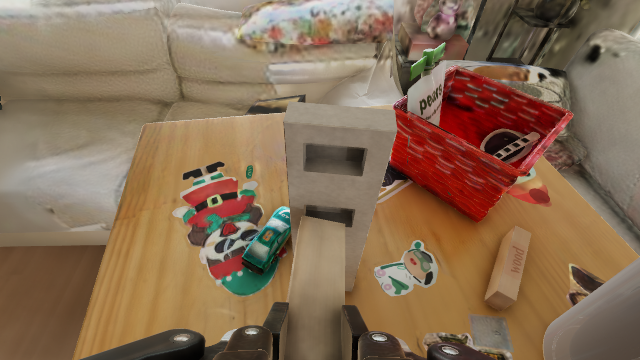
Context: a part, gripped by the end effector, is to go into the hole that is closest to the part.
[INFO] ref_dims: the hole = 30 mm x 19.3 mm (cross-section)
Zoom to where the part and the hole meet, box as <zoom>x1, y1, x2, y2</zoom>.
<zoom>220, 100, 480, 360</zoom>
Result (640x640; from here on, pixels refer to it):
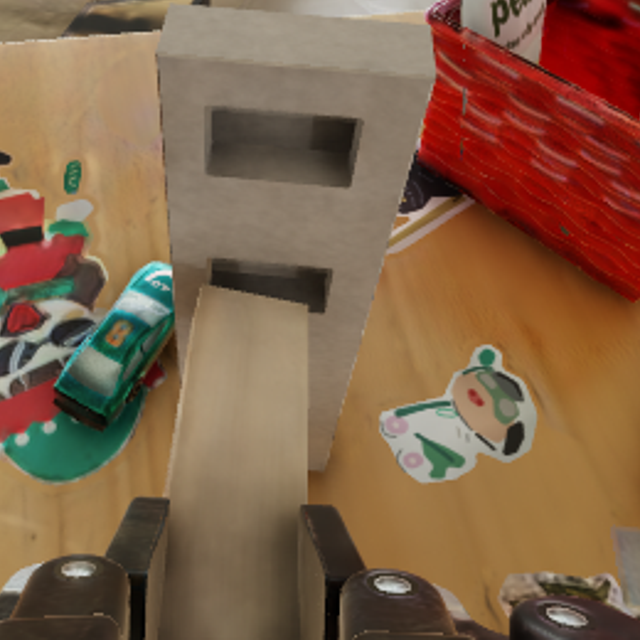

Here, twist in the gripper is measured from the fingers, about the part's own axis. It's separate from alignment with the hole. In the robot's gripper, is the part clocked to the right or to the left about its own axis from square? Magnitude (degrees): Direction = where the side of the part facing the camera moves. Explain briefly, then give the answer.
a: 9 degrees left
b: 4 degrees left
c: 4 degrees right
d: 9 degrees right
Across its leading end, its midline runs from [196, 303] to [301, 324]
Square in the fingers, that would run from [195, 309] to [302, 318]
So it's rolled about 9° to the right
So: d

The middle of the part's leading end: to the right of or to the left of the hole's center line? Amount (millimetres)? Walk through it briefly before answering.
Leading end at [249, 314], hole at [267, 286]
Gap along the axis ≈ 8.4 mm
Pushed straight in, it lands at [252, 284]
Its miss has a component of 15.2 px to the left
Scale that way ≈ 4.11 px/mm
Offset = 15.2 / 4.11 = 3.7 mm
So: 3.7 mm left

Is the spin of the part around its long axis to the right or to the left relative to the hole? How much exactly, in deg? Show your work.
Across its leading end, its midline runs from [196, 303] to [301, 324]
Matched to the hole, that would run from [195, 309] to [302, 318]
So it's rolled about 9° to the right
So: 9 degrees right

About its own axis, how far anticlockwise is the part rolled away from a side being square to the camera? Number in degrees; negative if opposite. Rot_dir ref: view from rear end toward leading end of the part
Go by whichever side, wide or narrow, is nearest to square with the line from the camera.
-9

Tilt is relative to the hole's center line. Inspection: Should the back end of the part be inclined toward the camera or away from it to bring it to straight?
The back end should be inclined 9° away from the camera.

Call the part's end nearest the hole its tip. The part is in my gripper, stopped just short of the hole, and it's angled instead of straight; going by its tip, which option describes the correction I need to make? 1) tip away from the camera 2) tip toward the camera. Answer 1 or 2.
2
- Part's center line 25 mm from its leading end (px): [241, 403]
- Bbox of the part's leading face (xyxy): [191, 282, 309, 343]
